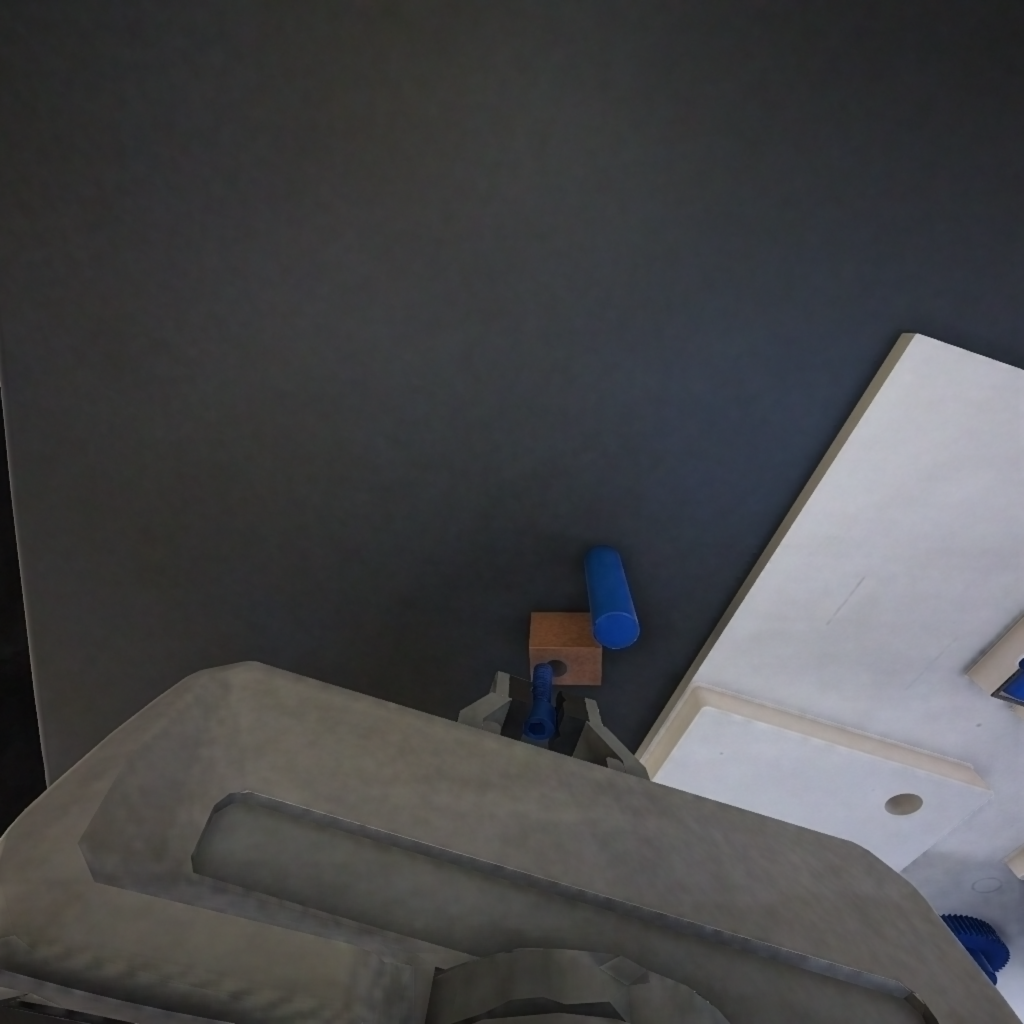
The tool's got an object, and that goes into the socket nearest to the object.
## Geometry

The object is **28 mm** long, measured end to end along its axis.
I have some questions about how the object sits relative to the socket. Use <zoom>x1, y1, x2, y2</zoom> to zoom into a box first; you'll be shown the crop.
<zoom>480, 600, 610, 730</zoom>
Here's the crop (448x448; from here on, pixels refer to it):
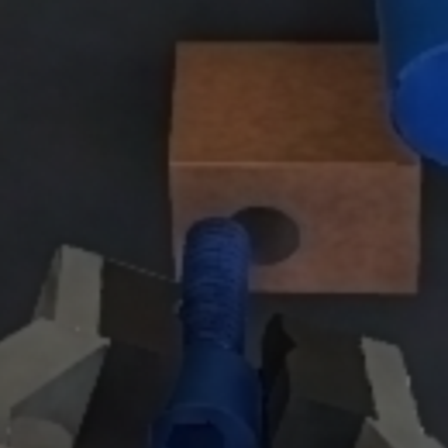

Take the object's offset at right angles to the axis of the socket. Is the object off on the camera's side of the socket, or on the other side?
the camera's side

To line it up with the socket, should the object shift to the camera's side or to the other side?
the other side

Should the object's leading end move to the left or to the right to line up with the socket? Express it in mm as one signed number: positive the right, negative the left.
5.4

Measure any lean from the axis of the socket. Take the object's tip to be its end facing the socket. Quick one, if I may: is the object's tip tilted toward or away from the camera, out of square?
Toward

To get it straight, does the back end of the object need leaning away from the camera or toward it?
Toward the camera
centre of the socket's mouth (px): (261,236)
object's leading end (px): (218,240)
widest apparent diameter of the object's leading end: 67 px
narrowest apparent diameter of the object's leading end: 48 px
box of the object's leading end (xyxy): [185, 216, 251, 264]
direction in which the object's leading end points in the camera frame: [0.11, -0.46, 0.88]
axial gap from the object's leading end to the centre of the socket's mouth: 6.8 mm
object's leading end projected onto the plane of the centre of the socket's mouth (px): (219,202)
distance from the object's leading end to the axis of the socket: 7.6 mm
